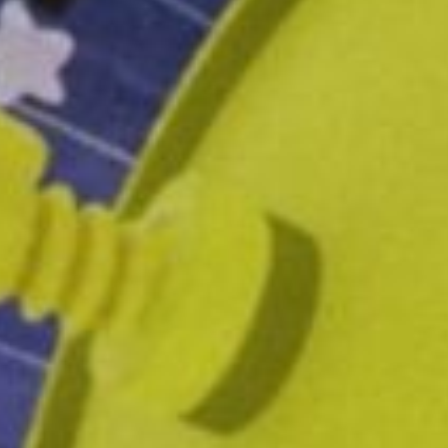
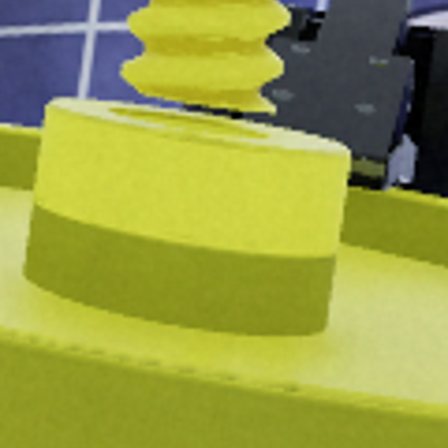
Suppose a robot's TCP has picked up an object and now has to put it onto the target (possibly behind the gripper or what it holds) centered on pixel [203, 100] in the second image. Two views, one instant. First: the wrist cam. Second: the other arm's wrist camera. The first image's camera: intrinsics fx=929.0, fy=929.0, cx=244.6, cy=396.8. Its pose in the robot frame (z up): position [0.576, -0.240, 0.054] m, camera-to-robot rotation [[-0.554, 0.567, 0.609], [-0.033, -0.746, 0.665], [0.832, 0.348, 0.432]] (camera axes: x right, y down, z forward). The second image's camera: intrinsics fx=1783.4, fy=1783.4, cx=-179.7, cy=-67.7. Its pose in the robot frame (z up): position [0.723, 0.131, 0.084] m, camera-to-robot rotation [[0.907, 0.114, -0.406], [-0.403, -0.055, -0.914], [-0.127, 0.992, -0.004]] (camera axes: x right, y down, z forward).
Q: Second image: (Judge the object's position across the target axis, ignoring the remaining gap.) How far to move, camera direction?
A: 7.4 mm away from the camera.

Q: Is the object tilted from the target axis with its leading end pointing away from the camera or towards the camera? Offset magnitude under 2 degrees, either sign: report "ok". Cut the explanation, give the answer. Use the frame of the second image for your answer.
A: ok
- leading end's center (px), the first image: (141, 280)
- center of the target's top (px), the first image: (127, 299)
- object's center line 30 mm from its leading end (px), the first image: (281, 342)
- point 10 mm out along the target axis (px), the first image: (178, 322)
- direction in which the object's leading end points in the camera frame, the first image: [-0.84, -0.34, -0.42]
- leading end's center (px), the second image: (196, 123)
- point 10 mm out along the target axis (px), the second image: (194, 171)
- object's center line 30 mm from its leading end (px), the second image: (166, 339)
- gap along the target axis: 2.8 mm
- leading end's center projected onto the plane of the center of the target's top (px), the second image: (199, 103)
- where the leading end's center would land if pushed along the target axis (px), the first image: (127, 273)

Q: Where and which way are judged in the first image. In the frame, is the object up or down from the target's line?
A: It's up from the line in the frame.

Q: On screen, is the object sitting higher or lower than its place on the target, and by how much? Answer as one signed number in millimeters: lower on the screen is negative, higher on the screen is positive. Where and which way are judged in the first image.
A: +3.9 mm

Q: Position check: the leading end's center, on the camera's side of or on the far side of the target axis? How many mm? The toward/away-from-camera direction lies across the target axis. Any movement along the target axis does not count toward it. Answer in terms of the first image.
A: far side, 6.3 mm

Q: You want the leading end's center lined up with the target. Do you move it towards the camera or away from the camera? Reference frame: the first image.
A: towards
